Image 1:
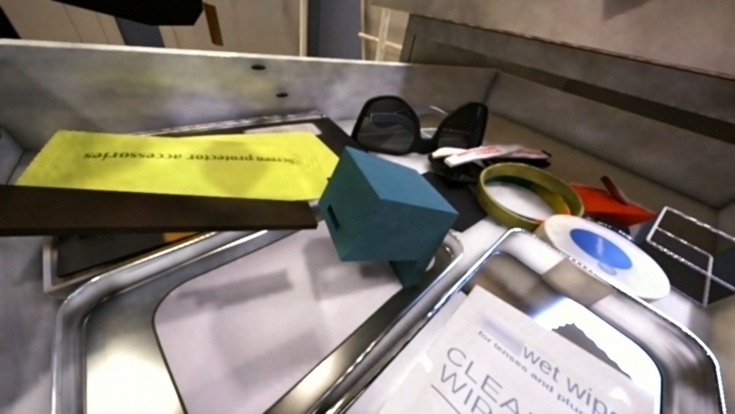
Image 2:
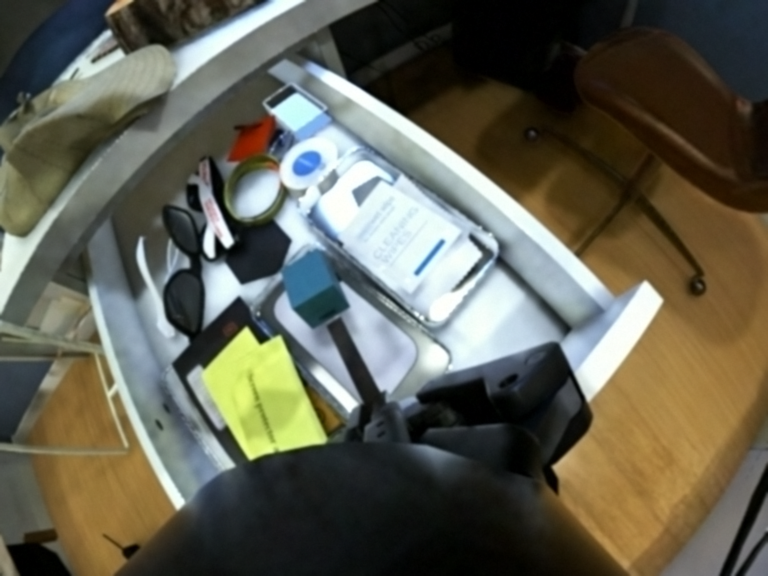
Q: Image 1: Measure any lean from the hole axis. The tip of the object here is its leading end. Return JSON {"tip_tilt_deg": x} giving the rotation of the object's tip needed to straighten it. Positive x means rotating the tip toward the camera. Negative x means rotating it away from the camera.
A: {"tip_tilt_deg": -1.7}
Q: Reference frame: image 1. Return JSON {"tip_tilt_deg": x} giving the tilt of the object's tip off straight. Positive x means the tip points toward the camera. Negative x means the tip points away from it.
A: {"tip_tilt_deg": 1.7}
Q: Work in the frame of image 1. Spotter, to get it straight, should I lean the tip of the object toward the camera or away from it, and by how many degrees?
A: Away from the camera, 1.7°
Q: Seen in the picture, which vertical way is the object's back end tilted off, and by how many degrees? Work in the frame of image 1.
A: Down, 5.6°
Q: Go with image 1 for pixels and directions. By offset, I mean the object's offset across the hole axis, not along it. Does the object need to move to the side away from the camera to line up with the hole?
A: Yes
